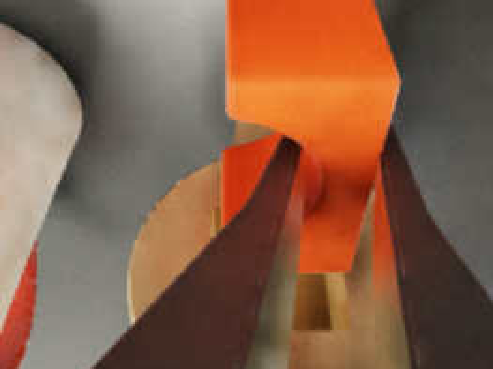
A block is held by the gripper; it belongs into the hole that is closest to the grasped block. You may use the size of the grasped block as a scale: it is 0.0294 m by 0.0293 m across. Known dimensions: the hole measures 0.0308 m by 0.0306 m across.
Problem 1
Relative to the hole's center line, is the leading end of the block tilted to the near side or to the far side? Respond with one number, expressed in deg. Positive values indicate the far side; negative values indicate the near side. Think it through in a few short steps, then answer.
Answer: Leading end at [282, 218]
50 mm back along its center line: [301, 66]
If it were straight, that would be at [298, 65]
The difference has a component of 0.2 px to the near side
At about 3.41 px/mm, that's 0.2 / 3.41 = 0.1 mm
Its rear end leans asin(0.1 / 50) = 0° that way
=> 0
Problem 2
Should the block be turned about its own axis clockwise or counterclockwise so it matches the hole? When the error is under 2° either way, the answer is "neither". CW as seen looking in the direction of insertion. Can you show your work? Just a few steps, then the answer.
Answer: Across its leading end, its midline runs from [221, 219] to [341, 217]
Matched to the hole, that would run from [221, 218] to [341, 218]
So it's rolled about 1° counterclockwise
=> neither
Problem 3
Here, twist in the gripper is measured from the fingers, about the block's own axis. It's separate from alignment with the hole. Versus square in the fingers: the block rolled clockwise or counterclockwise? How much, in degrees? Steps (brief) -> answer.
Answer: Across its leading end, its midline runs from [221, 219] to [341, 217]
Square in the fingers, that would run from [223, 209] to [341, 227]
So it's rolled about 11° counterclockwise
=> counterclockwise, 11°
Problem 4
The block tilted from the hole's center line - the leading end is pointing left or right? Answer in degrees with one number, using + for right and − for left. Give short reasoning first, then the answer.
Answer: Leading end at [282, 218]
50 mm back along its center line: [301, 66]
If it were straight, that would be at [298, 65]
The difference has a component of 3.5 px right
At about 5.15 px/mm, that's 3.5 / 5.15 = 0.7 mm
Its rear end leans asin(0.7 / 50) = 1° that way, so its leading end points left
=> -1
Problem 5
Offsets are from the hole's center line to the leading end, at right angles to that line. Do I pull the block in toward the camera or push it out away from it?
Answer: Pull it in toward the camera, 10.8 mm.
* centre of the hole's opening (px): [276, 262]
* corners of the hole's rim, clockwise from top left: [212, 206], [333, 205], [351, 329], [206, 331]
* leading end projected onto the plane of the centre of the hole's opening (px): [281, 222]
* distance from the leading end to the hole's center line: 10.8 mm
